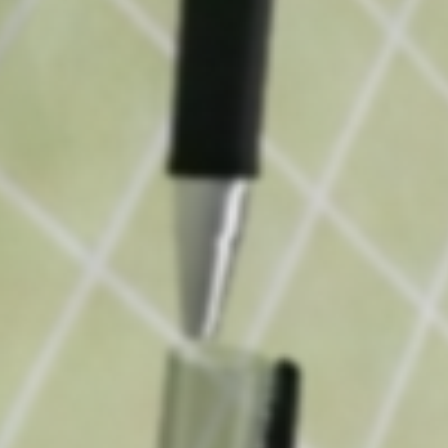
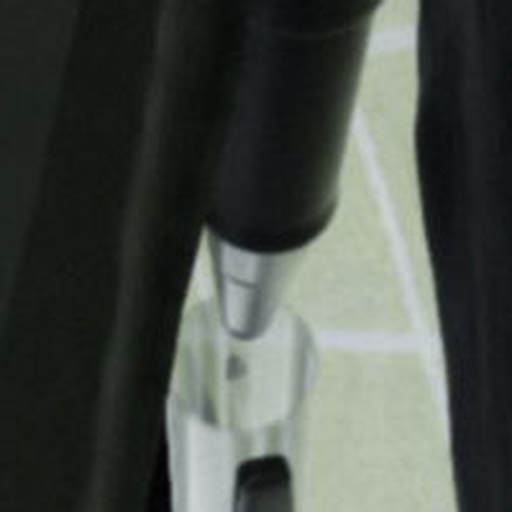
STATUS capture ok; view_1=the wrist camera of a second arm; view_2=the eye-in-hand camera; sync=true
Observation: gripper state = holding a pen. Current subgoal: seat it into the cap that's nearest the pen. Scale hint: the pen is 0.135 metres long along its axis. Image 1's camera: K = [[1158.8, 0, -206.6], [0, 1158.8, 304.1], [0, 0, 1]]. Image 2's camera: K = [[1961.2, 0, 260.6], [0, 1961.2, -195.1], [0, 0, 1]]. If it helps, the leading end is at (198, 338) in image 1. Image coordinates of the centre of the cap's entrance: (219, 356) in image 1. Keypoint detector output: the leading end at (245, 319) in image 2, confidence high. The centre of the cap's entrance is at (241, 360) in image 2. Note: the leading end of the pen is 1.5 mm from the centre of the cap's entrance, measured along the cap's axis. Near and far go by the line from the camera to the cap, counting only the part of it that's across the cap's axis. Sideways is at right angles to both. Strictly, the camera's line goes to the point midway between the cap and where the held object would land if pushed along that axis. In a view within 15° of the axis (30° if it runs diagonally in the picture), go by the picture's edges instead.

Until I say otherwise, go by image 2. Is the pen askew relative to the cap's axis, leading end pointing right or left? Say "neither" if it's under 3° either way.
left

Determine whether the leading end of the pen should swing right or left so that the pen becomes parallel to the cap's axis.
right

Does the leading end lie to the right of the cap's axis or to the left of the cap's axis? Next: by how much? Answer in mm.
0.2 mm right

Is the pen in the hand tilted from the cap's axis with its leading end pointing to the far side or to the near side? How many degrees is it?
1° to the near side

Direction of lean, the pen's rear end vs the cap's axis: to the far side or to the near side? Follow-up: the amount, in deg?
1° to the far side

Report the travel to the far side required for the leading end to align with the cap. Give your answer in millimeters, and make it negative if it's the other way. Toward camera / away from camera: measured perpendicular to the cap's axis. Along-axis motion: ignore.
-2.1

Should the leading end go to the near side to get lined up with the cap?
yes

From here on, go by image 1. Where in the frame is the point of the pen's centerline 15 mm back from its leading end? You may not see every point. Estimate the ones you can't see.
(211, 182)

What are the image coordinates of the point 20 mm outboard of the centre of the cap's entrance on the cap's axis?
(246, 146)

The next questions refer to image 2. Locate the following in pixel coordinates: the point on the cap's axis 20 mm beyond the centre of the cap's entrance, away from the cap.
(242, 200)

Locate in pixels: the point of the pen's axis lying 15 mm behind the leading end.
(264, 194)

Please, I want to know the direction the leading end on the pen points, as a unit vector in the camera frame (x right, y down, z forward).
[-0.08, 0.67, 0.73]

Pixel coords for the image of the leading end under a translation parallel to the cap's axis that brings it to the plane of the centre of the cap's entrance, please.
(244, 330)

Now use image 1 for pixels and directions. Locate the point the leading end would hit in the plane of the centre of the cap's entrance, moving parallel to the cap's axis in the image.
(196, 353)

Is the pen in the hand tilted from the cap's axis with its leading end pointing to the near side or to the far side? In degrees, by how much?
4° to the near side

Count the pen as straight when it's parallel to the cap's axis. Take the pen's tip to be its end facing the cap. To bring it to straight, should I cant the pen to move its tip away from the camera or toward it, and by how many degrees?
Tip away from the camera, 4°

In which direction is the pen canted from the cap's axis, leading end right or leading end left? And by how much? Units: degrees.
2° right
